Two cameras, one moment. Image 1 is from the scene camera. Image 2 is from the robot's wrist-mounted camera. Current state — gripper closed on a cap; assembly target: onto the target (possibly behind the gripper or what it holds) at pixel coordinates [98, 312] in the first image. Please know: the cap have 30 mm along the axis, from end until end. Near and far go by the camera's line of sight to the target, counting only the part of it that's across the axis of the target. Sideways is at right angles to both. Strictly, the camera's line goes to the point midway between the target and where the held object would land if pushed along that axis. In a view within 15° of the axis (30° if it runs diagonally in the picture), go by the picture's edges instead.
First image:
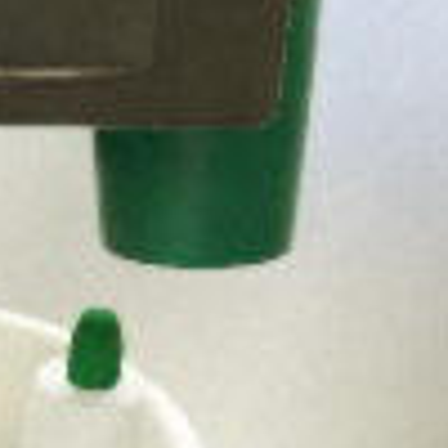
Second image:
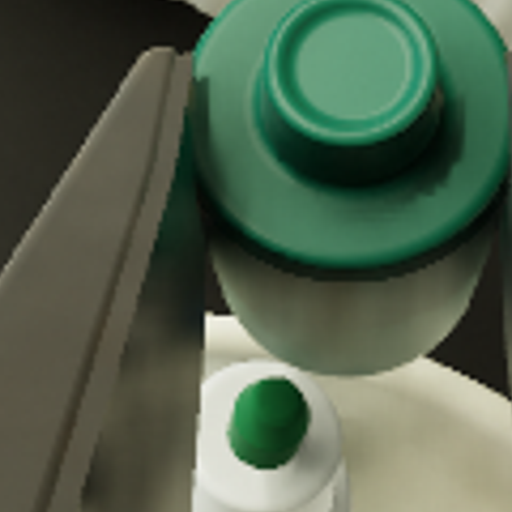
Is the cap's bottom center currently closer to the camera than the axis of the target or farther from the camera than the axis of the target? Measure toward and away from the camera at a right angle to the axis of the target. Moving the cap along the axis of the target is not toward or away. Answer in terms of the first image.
closer

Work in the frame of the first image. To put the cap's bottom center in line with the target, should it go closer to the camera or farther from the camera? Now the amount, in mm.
farther, 1.6 mm

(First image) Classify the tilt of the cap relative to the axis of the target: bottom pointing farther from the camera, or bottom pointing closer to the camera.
closer

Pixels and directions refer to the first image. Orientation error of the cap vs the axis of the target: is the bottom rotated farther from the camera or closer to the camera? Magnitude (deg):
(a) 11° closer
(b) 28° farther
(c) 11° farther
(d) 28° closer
a
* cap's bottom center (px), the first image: (195, 247)
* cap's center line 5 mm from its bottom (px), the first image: (197, 190)
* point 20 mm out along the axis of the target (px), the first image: (96, 101)
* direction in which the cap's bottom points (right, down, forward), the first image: [0.01, 0.91, 0.41]
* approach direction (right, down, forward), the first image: [0.06, 0.82, 0.57]
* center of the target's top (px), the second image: (278, 401)
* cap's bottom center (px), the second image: (348, 254)
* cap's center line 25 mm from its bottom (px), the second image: (345, 93)
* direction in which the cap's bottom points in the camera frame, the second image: [0.00, 0.42, 0.91]
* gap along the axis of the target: 7.1 mm
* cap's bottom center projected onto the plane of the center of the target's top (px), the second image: (330, 284)
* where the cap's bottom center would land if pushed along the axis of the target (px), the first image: (193, 319)

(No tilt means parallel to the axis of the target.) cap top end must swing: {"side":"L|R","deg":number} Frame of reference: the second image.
{"side":"R","deg":11}
